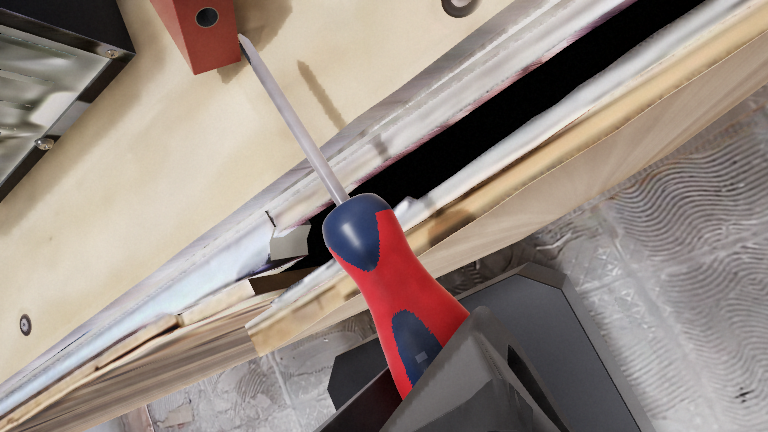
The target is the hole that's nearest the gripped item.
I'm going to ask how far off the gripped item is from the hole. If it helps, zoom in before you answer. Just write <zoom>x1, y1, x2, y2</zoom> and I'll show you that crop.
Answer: <zoom>180, 0, 290, 110</zoom>
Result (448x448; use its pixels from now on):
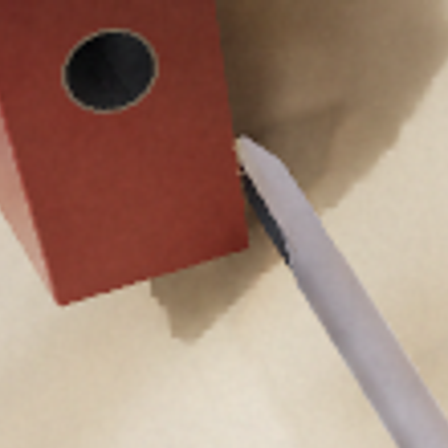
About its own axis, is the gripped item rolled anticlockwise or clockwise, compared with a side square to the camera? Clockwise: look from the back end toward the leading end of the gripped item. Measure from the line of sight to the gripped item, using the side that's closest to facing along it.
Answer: Clockwise
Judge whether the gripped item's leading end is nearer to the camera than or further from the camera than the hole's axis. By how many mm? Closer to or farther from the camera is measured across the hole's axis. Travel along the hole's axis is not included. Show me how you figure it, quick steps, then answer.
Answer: Leading end at (239, 140), hole at (110, 71)
Gap along the axis ≈ 16.6 mm
Pushed straight in, it lands at (151, 5)
Its miss has a component of 37.2 px nearer to the camera
Scale that way ≈ 9.9 px/mm
Offset = 37.2 / 9.9 = 3.8 mm
Answer: Nearer, 3.8 mm
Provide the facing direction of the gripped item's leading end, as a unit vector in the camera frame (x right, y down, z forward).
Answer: [-0.53, -0.81, 0.25]
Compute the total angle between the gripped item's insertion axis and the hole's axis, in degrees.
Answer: 1°
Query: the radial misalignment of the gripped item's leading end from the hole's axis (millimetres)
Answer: 7.1 mm
